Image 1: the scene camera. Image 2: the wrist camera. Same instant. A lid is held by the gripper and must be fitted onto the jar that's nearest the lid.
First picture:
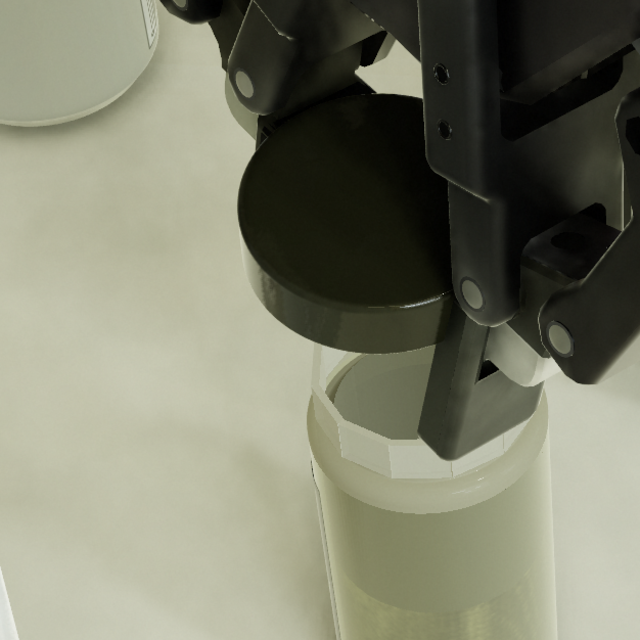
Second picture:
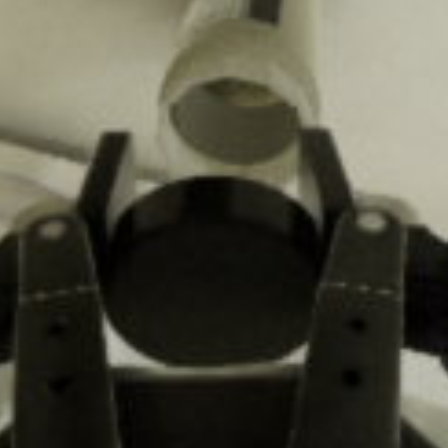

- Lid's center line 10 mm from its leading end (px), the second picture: x=215, y=296
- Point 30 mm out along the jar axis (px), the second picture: x=217, y=227
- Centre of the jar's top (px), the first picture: x=421, y=361
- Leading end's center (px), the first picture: x=380, y=243
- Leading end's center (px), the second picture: x=216, y=256
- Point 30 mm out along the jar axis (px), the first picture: x=410, y=236

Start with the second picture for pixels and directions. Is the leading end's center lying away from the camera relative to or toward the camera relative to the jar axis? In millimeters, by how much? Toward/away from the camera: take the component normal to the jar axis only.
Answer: Away, 5.8 mm

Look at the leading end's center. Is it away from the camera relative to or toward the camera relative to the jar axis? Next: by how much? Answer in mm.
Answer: Away, 5.8 mm
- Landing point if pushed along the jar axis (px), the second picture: x=233, y=159
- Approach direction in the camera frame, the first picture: [0.06, 0.67, 0.74]
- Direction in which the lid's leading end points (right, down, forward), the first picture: [0.01, 0.58, 0.81]
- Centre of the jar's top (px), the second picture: x=233, y=140
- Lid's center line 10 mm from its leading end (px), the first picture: x=378, y=203

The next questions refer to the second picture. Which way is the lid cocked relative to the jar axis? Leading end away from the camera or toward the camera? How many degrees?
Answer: Toward, 1.0°
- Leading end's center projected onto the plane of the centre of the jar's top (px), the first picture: x=394, y=378

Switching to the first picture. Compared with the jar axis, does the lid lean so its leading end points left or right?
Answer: Left

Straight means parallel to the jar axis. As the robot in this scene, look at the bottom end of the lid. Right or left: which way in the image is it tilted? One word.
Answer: left
